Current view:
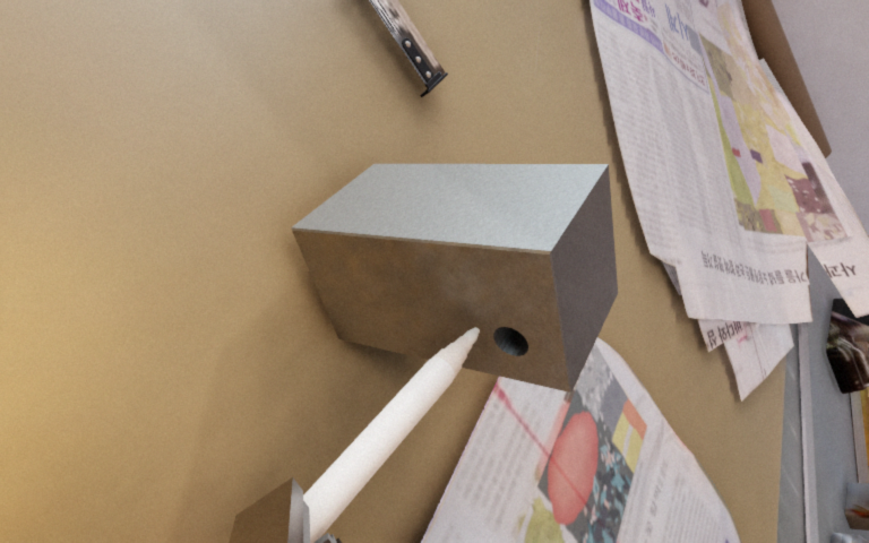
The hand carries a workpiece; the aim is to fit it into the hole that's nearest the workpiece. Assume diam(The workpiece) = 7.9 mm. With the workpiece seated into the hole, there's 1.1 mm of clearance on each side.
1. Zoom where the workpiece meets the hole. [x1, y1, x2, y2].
[380, 270, 560, 450]
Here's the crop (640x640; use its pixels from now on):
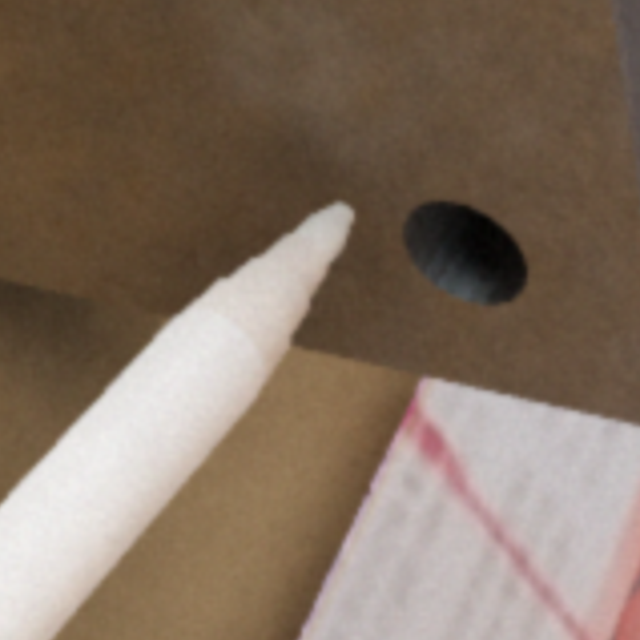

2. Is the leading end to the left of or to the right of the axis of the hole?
Left
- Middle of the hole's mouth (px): (464,253)
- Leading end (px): (346,208)
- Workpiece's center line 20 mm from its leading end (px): (196,378)
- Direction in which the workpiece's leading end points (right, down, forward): [0.57, -0.52, 0.63]
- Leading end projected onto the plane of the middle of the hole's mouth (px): (358,191)
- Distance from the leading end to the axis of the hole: 9.3 mm
